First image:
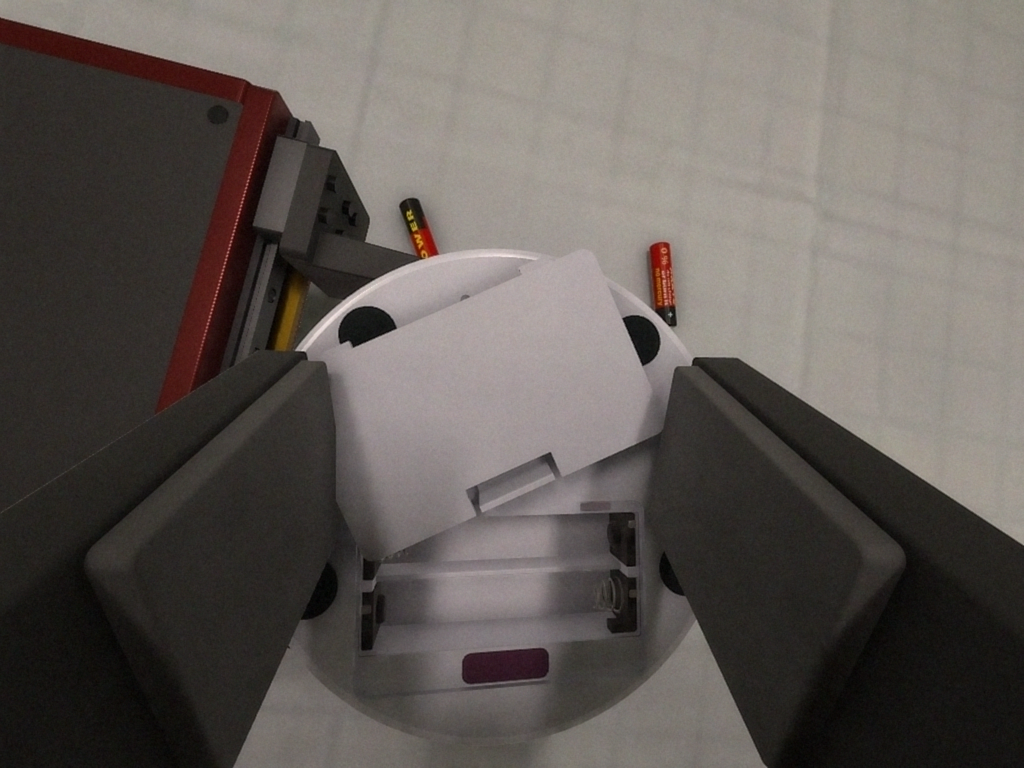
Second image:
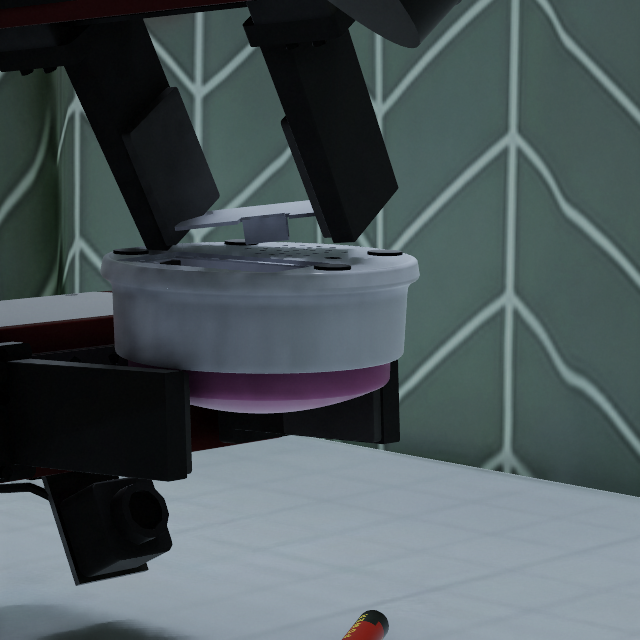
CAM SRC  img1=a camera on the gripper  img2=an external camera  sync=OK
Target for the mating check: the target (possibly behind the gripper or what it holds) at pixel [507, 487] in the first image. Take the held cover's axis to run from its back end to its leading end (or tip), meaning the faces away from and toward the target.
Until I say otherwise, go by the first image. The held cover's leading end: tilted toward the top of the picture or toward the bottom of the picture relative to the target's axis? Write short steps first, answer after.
Leading end at (509, 468)
10 mm back along its center line: (512, 483)
If it were straight, that would be at (519, 476)
The difference has a component of 7.2 px toward the bottom of the picture
At about 7.0 px/mm, that's 7.2 / 7.0 = 1.0 mm
Its back end leans asin(1.0 / 10) = 6° that way, so its leading end points toward the top of the picture
Answer: up
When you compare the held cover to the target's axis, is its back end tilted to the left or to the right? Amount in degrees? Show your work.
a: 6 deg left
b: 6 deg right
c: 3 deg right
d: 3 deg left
Leading end at (509, 468)
10 mm back along its center line: (512, 483)
If it were straight, that would be at (519, 476)
The difference has a component of 7.2 px to the left
At about 6.82 px/mm, that's 7.2 / 6.82 = 1.1 mm
Its back end leans asin(1.1 / 10) = 6° that way, so its leading end points to the right
Answer: a
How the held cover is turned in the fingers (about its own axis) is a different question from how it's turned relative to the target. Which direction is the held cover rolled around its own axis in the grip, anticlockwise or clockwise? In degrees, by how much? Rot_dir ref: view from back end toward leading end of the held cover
25 deg anticlockwise
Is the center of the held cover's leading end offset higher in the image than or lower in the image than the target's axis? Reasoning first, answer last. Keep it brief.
Leading end at (509, 468), target at (507, 487)
Gap along the axis ≈ 3.6 mm
Pushed straight on, it lands at (506, 466)
Its miss has a component of 21.4 px toward the top of the picture
Scale that way ≈ 5.8 px/mm
Offset = 21.4 / 5.8 = 3.7 mm
Answer: higher
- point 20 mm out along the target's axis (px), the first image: (530, 511)
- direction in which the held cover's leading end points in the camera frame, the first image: [-0.05, -0.03, 1.00]
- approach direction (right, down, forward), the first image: [-0.15, 0.07, 0.99]
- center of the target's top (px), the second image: (260, 256)
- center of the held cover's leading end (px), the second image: (267, 242)
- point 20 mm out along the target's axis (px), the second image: (262, 183)
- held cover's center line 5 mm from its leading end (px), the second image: (265, 224)
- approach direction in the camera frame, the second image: [-0.02, 0.99, 0.13]
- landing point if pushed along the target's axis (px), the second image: (267, 255)
